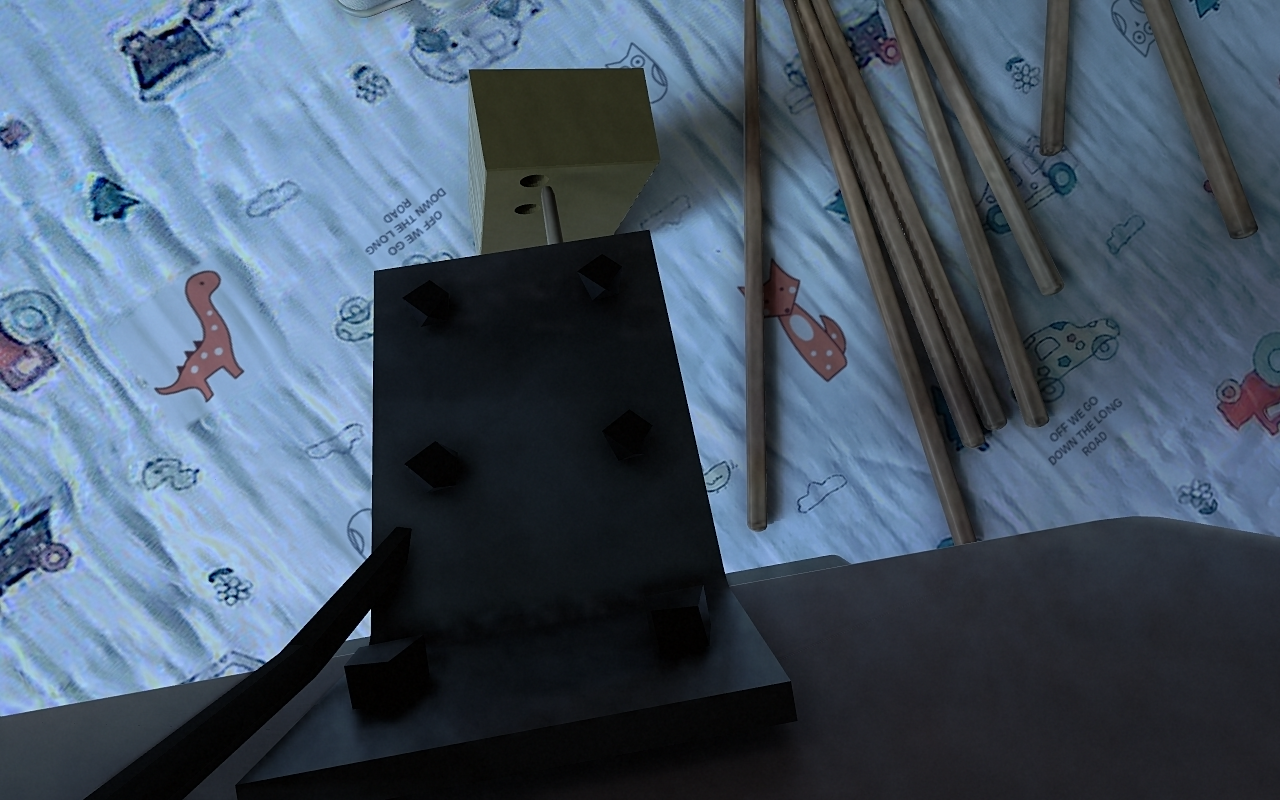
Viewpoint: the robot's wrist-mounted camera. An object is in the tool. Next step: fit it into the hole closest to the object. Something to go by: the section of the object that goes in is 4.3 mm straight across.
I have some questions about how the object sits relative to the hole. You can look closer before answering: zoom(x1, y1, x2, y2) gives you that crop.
zoom(500, 150, 600, 250)
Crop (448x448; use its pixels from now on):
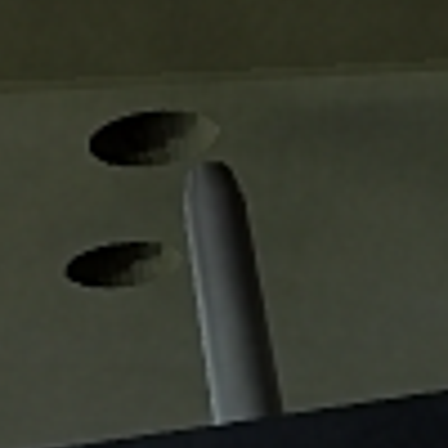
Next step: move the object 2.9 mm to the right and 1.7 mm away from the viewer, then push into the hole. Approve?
Not yet. That move goes the wrong way. Tilt the object's tail end 7° away from the viewer, pivoting on its leading end. Shift the object 2.9 mm to the left and 1.7 mm away from the viewer. Then push it straight in.
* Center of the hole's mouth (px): [153, 139]
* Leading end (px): [209, 174]
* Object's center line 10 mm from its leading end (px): [235, 329]
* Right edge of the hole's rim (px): [217, 130]
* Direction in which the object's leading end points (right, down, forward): [-0.17, -0.97, 0.18]
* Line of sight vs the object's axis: 60°
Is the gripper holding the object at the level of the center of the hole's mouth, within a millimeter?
No
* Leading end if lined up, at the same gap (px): [162, 192]
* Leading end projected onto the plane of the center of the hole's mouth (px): [200, 120]
